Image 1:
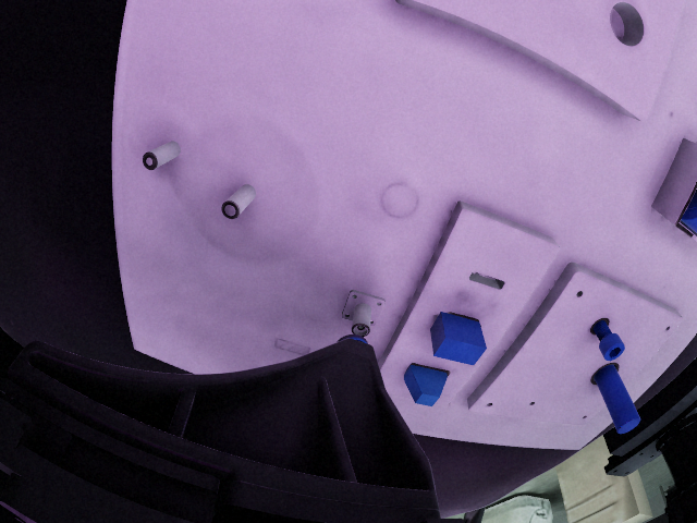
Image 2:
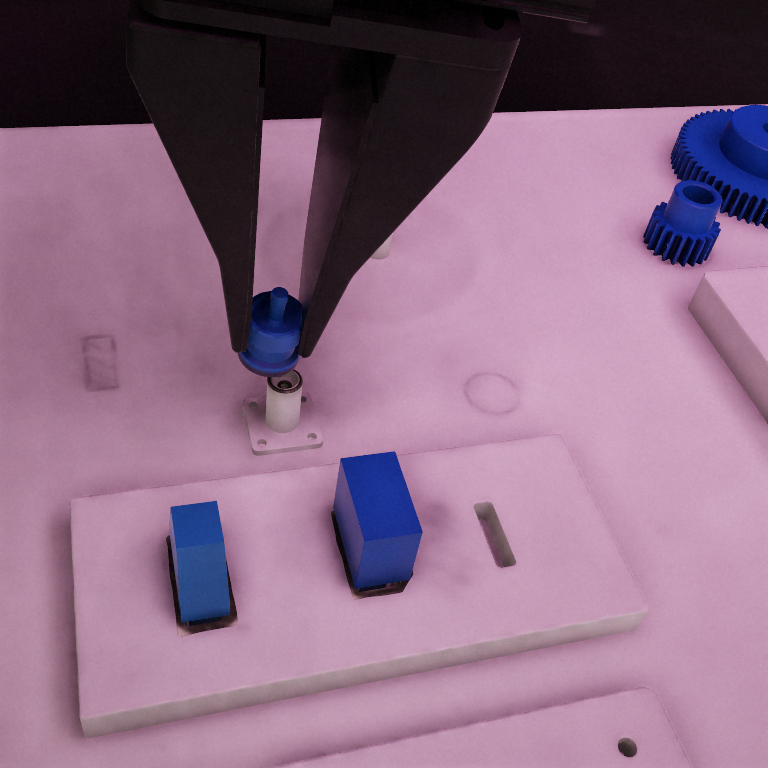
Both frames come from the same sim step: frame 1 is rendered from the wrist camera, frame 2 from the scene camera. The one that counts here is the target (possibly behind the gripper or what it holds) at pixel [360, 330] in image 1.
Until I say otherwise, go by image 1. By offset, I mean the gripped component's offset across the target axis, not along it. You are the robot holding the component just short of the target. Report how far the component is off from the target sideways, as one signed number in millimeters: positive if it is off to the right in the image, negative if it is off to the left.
-3.2 mm
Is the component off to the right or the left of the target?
It's off to the left.
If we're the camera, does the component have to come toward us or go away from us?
toward us
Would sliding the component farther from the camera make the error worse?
Yes
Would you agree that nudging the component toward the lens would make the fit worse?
No
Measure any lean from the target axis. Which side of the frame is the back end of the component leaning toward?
Right
